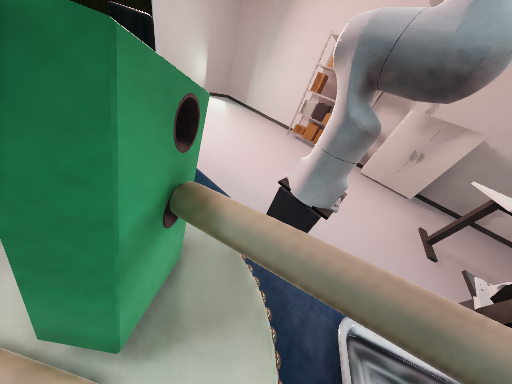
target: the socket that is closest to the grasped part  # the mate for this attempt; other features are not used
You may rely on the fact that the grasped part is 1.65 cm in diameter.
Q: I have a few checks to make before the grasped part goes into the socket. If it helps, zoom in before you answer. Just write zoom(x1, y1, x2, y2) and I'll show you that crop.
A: zoom(110, 110, 280, 280)
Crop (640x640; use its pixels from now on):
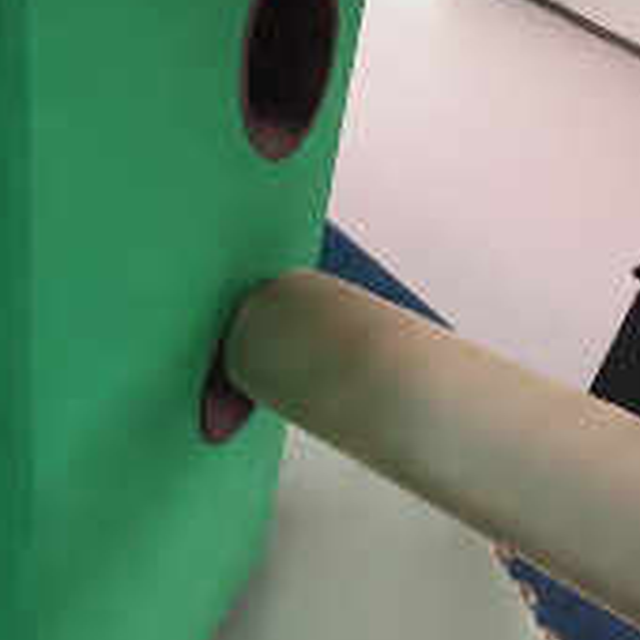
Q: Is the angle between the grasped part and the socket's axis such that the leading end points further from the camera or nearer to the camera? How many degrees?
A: further, 23°
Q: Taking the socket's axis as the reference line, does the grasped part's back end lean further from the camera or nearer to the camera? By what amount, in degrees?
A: nearer, 23°
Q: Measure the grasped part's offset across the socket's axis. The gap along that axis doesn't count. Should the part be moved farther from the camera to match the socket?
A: Yes
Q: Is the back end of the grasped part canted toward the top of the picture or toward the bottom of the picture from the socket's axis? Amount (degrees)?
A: down, 10°
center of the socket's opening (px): (250, 359)
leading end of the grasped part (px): (273, 325)
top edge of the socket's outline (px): (278, 287)
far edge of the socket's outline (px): (274, 364)
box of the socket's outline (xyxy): [206, 286, 286, 435]
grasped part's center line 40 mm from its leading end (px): (574, 482)
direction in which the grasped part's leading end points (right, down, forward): [-0.87, -0.37, 0.32]
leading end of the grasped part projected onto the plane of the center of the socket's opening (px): (249, 318)
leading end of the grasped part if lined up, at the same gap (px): (273, 366)
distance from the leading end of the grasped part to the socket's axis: 7 mm
